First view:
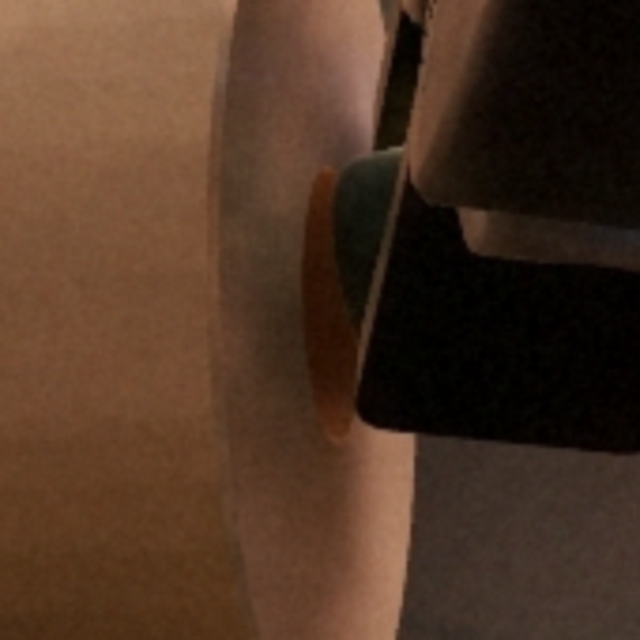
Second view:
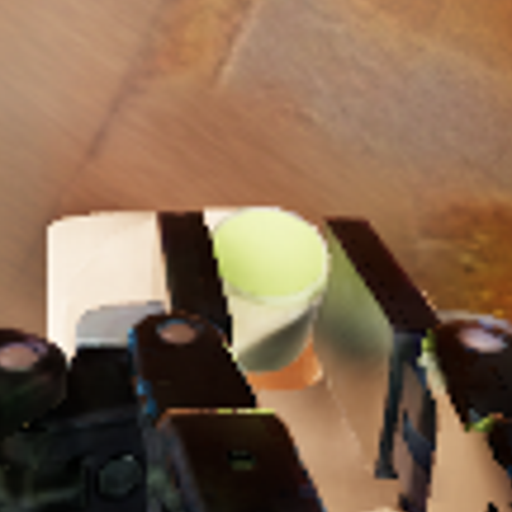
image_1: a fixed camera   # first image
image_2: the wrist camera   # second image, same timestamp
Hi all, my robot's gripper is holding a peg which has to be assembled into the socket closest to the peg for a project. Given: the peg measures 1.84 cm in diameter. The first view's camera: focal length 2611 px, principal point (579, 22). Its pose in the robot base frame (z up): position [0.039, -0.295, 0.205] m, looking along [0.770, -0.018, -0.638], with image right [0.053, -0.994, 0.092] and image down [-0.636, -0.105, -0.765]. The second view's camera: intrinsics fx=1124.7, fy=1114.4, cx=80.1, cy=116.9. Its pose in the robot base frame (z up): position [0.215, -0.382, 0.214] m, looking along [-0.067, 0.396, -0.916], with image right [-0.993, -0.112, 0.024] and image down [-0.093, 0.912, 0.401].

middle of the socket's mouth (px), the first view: (333, 304)
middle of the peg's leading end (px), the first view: (370, 282)
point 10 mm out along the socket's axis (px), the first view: (469, 298)
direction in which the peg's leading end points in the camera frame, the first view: [-0.96, 0.23, 0.17]
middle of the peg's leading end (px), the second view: (249, 325)
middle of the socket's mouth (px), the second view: (266, 342)
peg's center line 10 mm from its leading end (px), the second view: (259, 288)
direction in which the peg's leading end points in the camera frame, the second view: [-0.05, 0.70, 0.71]
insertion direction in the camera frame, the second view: [-0.11, 0.81, 0.58]
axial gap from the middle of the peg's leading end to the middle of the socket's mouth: 2.2 mm
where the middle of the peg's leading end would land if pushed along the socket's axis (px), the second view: (246, 335)
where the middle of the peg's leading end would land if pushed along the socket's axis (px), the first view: (341, 284)
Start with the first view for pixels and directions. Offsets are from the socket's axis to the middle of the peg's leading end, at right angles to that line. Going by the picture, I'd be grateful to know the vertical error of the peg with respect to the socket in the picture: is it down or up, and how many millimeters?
Up, 1.4 mm
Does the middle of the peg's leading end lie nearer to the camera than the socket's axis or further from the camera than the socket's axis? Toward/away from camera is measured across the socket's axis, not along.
further
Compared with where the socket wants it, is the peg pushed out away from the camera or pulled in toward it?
Pushed out
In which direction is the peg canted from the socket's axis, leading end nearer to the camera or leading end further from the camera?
further
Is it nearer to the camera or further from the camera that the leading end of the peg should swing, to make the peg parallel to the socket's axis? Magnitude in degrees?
4 degrees nearer
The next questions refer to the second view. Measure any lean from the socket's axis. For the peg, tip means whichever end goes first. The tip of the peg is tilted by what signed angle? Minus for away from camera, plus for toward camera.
-11°
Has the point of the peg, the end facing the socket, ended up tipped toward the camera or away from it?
Away from it
